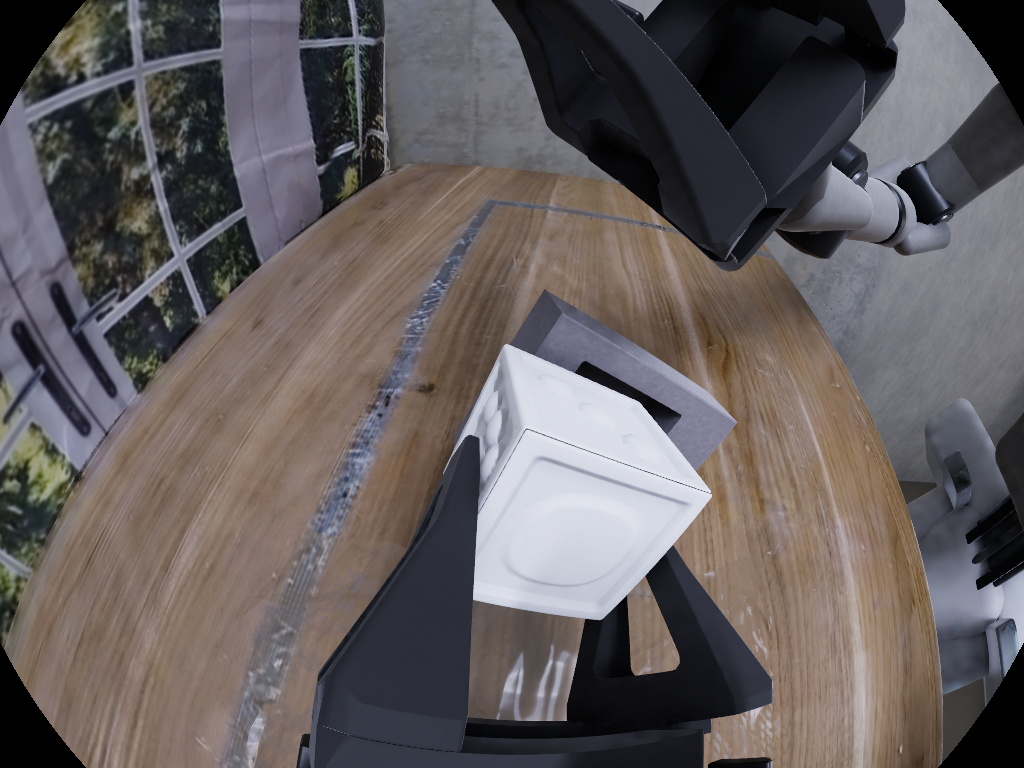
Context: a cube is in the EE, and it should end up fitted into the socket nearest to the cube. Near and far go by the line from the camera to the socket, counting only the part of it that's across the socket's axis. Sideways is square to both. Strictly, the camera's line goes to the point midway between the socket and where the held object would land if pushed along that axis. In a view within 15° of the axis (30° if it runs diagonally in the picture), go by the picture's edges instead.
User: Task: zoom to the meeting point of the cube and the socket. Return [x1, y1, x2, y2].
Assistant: [250, 140, 850, 740]
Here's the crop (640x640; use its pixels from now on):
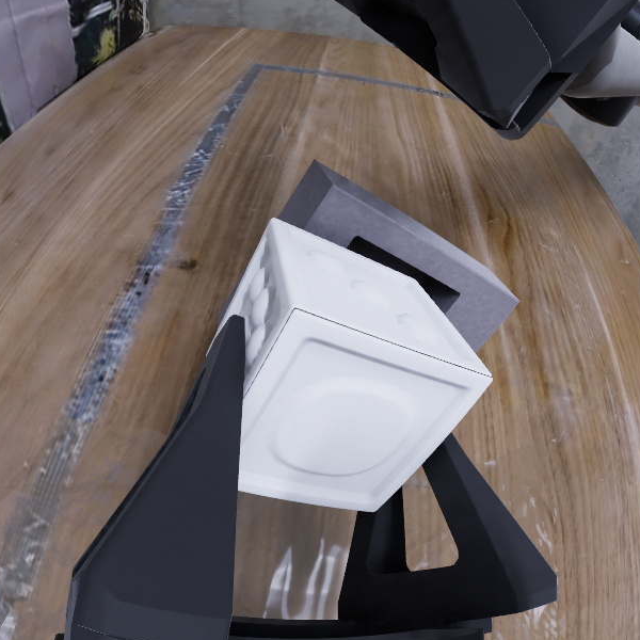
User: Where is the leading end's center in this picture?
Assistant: [310, 318]
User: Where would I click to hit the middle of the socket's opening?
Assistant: [370, 323]
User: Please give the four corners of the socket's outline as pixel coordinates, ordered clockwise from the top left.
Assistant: [356, 234], [461, 293], [379, 389], [271, 352]
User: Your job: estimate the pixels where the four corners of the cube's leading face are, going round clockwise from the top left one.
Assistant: [271, 215], [416, 278], [339, 396], [205, 354]
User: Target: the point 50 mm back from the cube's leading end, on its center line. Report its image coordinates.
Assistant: [342, 429]
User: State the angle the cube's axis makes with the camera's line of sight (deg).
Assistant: 33°
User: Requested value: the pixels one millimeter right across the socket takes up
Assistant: 2.7
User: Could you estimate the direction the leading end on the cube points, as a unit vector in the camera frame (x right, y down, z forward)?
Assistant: [-0.09, -0.40, 0.91]
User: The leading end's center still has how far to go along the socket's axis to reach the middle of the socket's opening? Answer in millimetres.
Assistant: 9.2 mm
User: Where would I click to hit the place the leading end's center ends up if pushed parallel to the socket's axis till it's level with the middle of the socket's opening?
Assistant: [305, 302]
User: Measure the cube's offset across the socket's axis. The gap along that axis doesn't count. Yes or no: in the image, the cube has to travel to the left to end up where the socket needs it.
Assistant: No
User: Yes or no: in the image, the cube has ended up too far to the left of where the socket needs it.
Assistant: Yes
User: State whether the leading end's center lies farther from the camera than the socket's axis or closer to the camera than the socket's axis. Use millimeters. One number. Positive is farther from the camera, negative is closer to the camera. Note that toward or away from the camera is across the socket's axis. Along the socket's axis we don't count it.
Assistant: -20.5
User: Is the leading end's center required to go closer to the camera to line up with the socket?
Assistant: no
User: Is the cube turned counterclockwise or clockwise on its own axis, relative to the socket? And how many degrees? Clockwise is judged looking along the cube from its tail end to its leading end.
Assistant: counterclockwise, 5°
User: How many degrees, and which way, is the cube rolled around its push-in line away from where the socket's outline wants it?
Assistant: 5° counterclockwise.
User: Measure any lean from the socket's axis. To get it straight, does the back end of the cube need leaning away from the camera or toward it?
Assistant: Away from the camera
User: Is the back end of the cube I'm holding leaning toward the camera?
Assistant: Yes.
